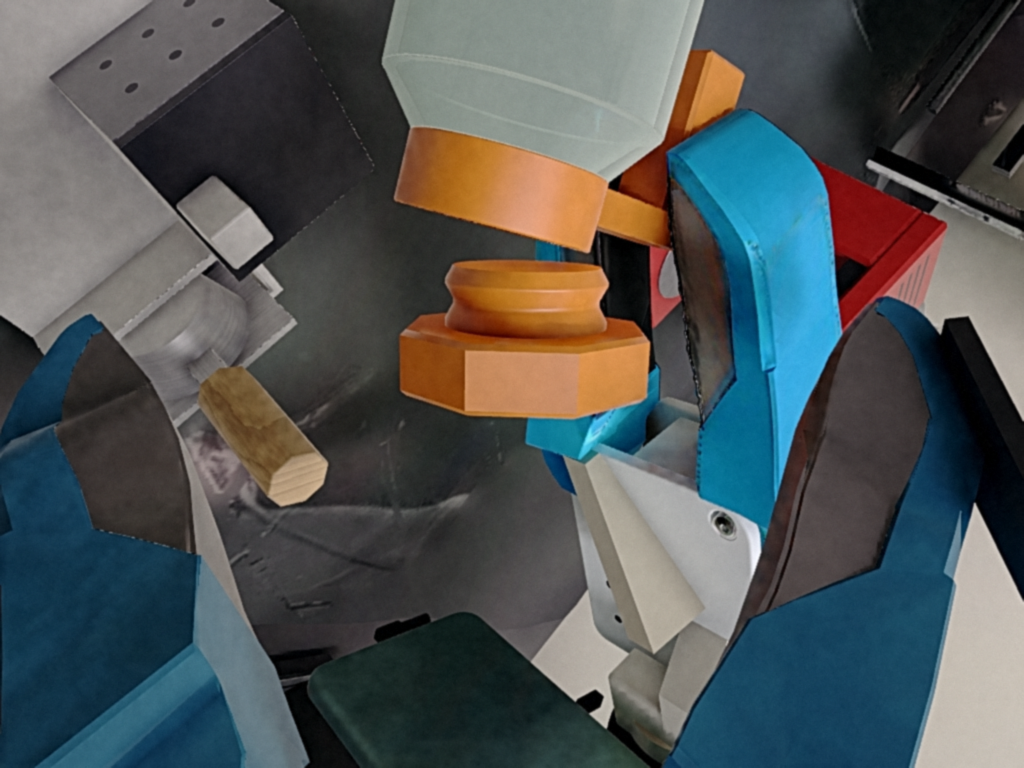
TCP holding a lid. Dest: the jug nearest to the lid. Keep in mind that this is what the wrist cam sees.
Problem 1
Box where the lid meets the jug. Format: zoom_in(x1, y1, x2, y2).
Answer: zoom_in(330, 90, 720, 480)
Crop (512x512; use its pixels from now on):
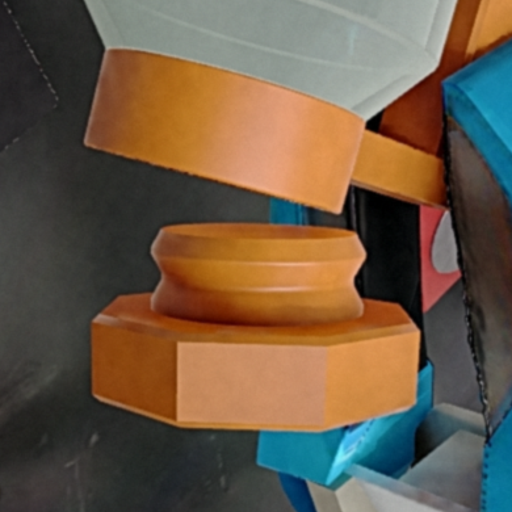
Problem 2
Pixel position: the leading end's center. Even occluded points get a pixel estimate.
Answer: [258, 230]
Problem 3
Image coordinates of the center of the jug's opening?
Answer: [212, 179]
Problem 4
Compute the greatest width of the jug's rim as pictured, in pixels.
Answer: 208 px
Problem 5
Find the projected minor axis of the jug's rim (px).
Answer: 1 px
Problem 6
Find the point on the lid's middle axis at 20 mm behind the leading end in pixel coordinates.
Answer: [255, 370]
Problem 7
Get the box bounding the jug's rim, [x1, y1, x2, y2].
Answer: [111, 152, 312, 206]
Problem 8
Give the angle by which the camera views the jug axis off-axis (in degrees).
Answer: 90°
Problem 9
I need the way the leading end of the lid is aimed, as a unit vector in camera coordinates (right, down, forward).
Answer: [0.02, -0.97, -0.23]
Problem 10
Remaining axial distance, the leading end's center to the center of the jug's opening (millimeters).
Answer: 5 mm
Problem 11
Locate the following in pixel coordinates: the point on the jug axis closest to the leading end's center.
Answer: [204, 213]
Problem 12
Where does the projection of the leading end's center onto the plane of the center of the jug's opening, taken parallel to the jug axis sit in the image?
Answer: [268, 194]
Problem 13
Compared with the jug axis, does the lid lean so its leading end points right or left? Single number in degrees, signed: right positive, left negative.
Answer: -14
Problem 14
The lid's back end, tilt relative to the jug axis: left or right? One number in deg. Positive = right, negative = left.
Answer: 14
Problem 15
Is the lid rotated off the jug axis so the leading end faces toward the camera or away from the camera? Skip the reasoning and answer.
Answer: toward
